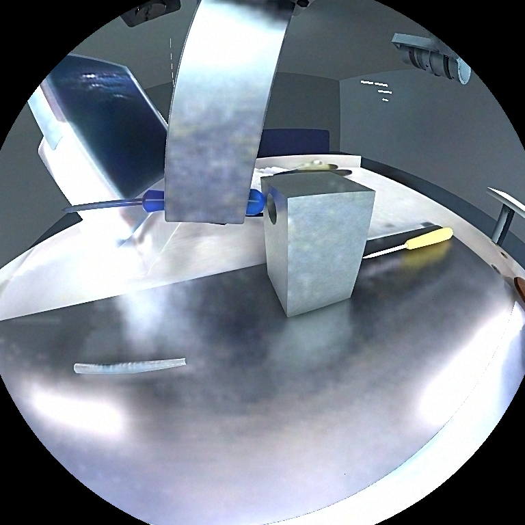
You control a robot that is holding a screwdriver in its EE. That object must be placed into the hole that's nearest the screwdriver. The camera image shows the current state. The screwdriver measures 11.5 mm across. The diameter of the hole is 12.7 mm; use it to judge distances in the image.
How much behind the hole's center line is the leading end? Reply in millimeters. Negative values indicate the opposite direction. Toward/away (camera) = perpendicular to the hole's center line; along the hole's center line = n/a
9
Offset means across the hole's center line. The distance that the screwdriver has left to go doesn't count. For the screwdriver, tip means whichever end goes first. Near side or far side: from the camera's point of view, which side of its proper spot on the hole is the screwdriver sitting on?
Far side
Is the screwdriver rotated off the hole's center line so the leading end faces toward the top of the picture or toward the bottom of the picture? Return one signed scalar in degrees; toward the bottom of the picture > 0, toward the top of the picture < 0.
13
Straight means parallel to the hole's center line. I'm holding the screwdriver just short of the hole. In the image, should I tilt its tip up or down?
Up
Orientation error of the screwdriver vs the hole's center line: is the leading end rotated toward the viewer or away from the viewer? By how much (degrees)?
5 degrees away
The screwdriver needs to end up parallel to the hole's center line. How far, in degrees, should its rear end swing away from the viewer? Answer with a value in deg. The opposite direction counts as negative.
5
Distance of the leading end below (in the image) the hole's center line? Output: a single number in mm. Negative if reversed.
-3
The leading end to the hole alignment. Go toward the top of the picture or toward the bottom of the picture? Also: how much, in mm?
3 mm down
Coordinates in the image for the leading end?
(261, 202)
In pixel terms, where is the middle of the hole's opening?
(271, 209)
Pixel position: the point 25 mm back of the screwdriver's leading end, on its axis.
(203, 200)
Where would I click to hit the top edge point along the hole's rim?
(269, 193)
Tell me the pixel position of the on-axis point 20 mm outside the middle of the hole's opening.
(220, 218)
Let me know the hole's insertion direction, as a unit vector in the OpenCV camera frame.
[0.96, -0.21, 0.16]
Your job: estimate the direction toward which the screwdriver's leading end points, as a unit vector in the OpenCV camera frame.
[0.96, -0.02, 0.29]
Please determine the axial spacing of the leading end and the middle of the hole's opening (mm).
1
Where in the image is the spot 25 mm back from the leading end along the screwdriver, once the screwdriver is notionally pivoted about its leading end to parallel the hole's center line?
(204, 213)
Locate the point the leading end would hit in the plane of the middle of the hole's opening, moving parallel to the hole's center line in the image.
(264, 202)
